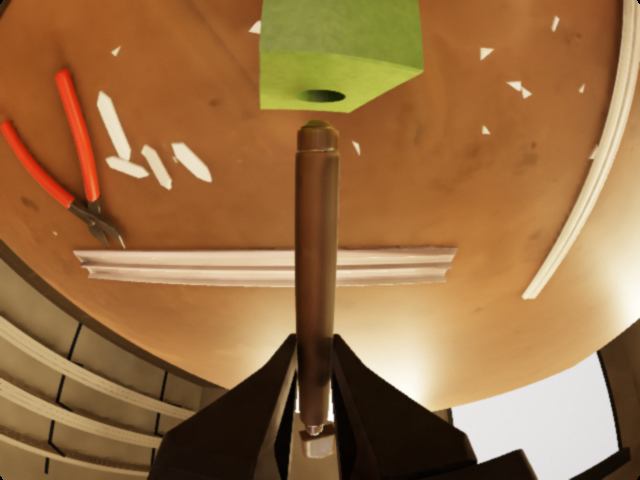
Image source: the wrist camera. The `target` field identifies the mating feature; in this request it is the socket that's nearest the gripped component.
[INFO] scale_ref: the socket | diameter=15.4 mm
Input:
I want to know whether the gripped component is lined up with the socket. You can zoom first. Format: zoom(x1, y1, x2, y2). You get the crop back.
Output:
zoom(190, 30, 410, 250)
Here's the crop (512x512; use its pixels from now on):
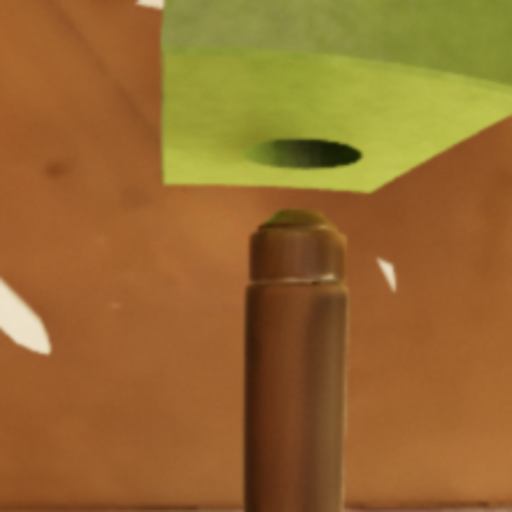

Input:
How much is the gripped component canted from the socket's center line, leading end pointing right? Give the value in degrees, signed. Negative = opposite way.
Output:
0

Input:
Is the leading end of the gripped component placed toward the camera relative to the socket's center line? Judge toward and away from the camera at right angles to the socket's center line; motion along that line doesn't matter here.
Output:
No
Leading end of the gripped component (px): (298, 212)
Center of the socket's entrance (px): (302, 155)
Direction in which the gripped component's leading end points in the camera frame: [0.02, -0.96, -0.28]
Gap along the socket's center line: 7.0 mm
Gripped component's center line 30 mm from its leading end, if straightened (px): (295, 428)
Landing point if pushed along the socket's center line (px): (299, 163)
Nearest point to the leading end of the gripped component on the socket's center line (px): (301, 206)
